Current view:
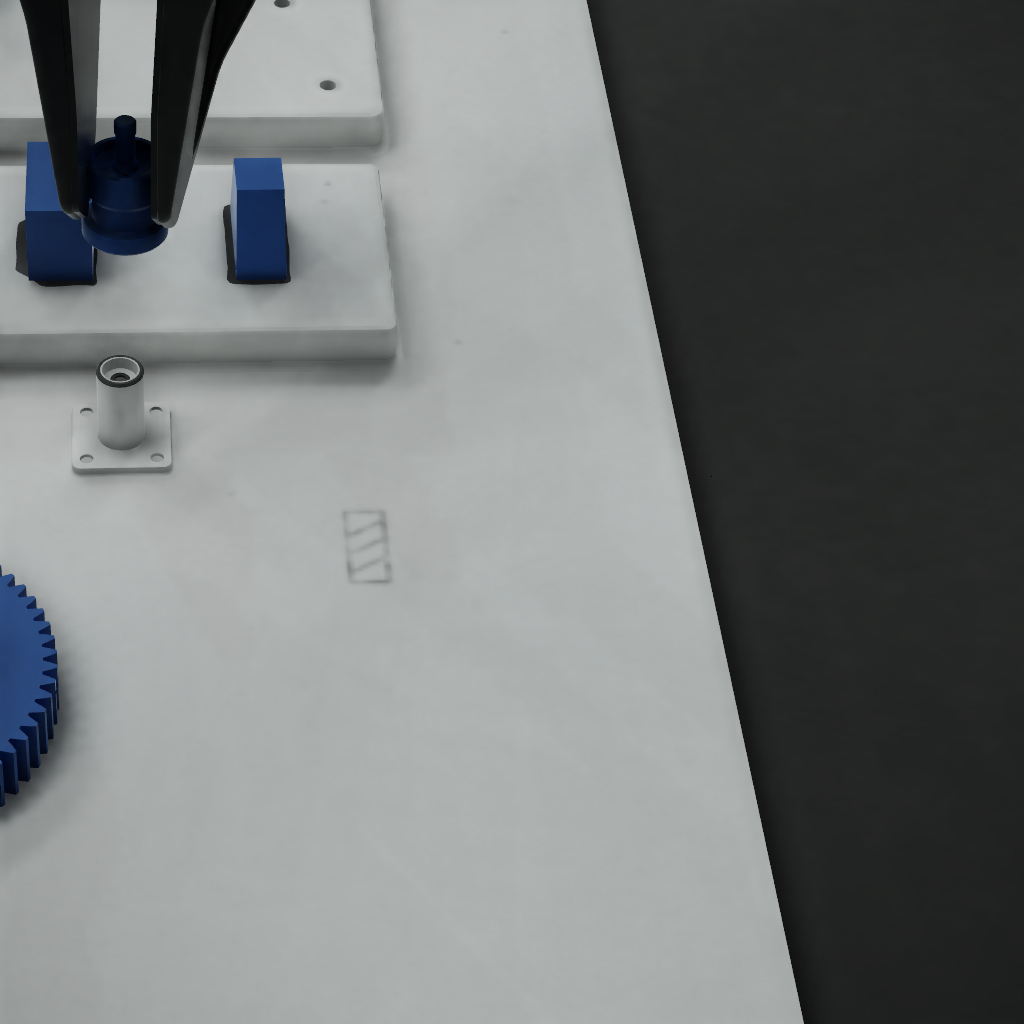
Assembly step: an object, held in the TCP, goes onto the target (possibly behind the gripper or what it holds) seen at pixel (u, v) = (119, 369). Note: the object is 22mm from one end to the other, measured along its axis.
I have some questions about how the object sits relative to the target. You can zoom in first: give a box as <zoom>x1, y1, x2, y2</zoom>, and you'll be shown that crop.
<zoom>0, 0, 470, 470</zoom>
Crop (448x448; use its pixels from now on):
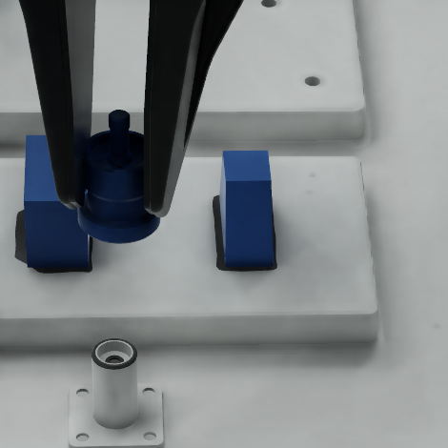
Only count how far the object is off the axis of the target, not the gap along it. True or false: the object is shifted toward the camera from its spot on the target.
True
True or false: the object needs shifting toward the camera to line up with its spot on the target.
False
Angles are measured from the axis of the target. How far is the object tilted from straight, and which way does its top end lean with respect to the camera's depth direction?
3 degrees, top end away from the camera
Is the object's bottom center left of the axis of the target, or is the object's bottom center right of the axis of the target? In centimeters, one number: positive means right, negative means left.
0.15
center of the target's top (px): (114, 352)
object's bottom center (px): (119, 221)
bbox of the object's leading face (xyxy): [77, 198, 160, 245]
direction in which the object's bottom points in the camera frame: [-0.08, 0.76, 0.64]
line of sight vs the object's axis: 55°
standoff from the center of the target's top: 3.36 cm
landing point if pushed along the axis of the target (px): (122, 366)
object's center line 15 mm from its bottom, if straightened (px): (117, 152)
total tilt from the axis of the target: 4°
